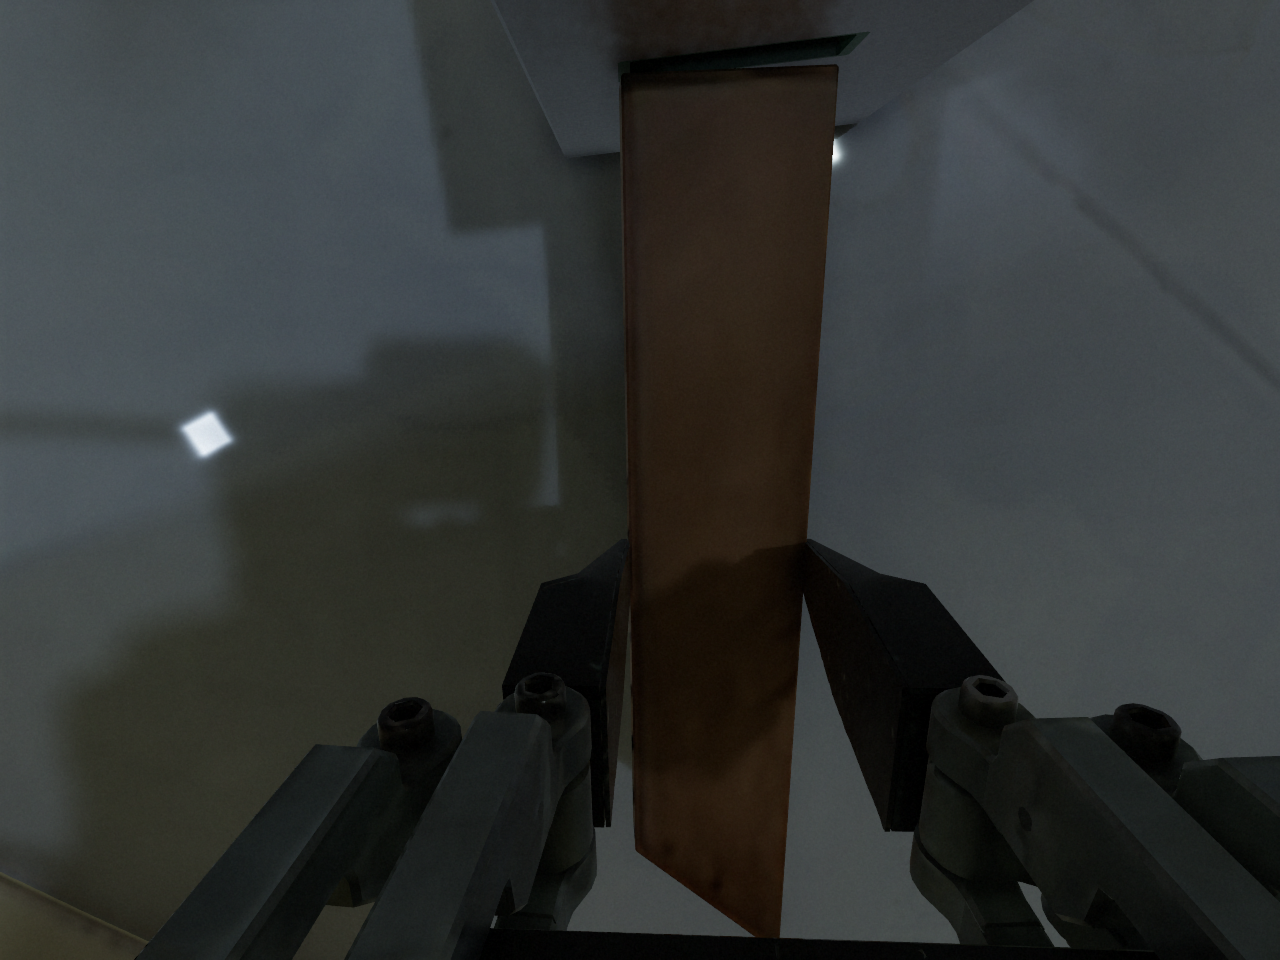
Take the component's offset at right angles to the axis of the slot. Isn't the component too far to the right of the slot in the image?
No
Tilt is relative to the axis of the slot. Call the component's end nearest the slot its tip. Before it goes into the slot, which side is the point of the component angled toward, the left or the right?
It's angled toward the right.
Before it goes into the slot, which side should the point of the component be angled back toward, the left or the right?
It should be angled back toward the left.
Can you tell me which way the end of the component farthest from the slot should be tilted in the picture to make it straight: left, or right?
Right
